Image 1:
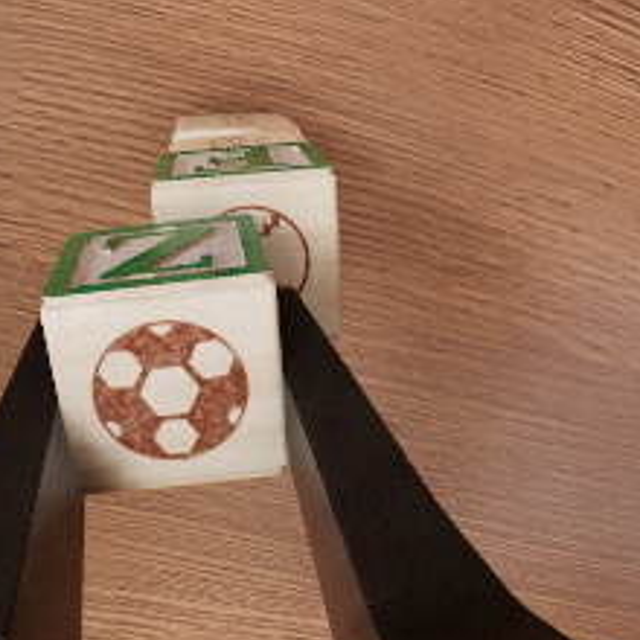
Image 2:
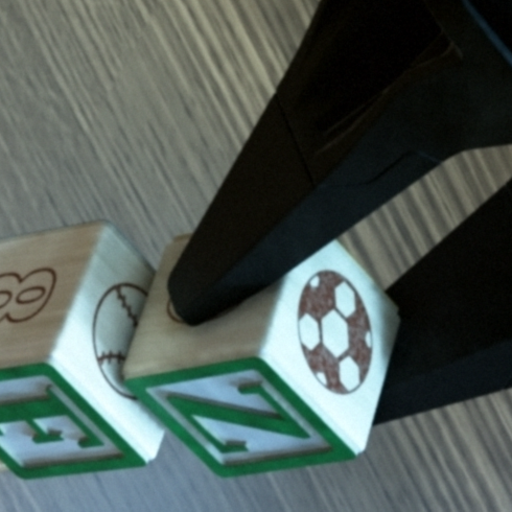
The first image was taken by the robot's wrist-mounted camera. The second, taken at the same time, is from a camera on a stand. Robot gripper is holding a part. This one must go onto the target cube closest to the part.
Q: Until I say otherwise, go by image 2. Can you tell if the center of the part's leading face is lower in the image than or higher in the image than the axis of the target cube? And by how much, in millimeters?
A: Lower, 4 mm
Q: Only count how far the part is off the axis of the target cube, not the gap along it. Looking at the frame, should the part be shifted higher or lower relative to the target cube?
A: Higher
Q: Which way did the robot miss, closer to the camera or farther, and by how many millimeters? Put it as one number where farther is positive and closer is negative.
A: +14 mm
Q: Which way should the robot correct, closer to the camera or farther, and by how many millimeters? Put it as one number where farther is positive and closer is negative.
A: -14 mm
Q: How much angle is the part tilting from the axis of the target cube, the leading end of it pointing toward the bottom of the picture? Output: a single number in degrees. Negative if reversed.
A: 1
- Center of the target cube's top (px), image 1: [250, 264]
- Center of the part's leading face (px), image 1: [172, 309]
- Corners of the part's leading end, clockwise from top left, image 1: [68, 233], [254, 211], [269, 379], [98, 398]
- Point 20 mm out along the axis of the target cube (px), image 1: [261, 306]
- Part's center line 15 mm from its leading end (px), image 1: [171, 346]
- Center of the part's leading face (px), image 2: [192, 358]
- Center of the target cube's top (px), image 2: [131, 341]
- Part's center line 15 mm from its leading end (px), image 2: [263, 345]
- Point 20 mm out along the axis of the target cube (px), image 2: [226, 325]
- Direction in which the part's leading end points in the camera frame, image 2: [-0.75, 0.18, 0.63]
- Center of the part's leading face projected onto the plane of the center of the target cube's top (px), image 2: [188, 359]
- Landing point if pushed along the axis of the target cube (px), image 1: [172, 307]
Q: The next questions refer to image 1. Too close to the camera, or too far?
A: Too far.
